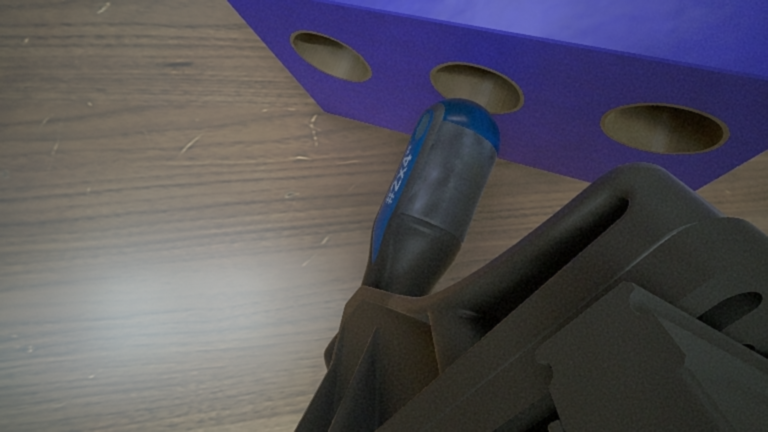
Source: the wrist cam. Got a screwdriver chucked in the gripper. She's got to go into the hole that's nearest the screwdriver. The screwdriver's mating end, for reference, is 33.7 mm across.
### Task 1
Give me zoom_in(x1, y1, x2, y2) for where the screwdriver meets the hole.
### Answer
zoom_in(270, 20, 600, 350)
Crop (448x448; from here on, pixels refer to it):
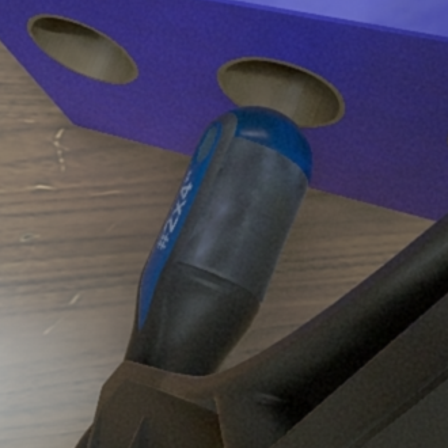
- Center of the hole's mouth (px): (279, 95)
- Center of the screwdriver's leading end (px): (271, 118)
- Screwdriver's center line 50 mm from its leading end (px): (207, 274)
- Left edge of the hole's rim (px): (221, 76)
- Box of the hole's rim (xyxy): [221, 60, 339, 125]
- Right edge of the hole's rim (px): (338, 114)
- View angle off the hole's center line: 64°
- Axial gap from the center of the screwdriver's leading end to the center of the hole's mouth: 7 mm
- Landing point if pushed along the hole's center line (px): (279, 98)
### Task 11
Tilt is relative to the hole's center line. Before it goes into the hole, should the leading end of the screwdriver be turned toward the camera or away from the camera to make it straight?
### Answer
toward
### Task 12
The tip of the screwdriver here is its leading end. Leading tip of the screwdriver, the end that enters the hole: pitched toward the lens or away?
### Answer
Away
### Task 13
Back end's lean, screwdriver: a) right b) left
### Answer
b
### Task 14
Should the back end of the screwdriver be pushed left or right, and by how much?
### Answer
Right, 2°
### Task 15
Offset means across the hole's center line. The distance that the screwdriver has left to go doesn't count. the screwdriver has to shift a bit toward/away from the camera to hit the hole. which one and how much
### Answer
toward, 2 mm
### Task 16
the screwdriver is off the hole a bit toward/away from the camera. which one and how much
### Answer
away, 2 mm
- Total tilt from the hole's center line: 4°
